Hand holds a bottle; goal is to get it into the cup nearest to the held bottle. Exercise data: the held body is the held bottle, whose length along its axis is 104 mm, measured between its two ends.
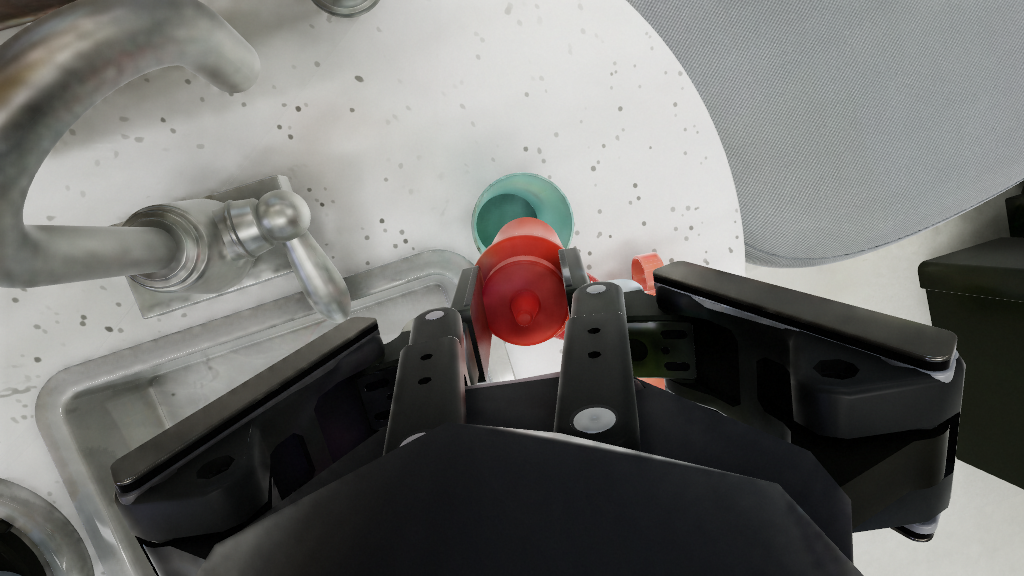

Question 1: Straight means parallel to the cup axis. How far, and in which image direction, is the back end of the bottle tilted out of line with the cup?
9° to the left

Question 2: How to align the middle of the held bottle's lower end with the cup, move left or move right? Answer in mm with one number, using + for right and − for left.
-1.1

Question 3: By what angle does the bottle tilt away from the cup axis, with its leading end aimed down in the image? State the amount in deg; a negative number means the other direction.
-8

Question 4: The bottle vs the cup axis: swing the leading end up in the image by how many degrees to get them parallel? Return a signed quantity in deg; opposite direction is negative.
-8

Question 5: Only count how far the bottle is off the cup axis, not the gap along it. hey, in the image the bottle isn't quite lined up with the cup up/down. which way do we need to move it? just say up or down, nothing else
up
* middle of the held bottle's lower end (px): x=526, y=250
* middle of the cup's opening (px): x=523, y=225
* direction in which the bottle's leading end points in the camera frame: [0.03, -0.25, 0.97]
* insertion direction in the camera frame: [-0.12, -0.11, 0.99]
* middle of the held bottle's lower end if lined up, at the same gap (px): x=524, y=225
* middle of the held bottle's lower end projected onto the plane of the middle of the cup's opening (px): x=525, y=250
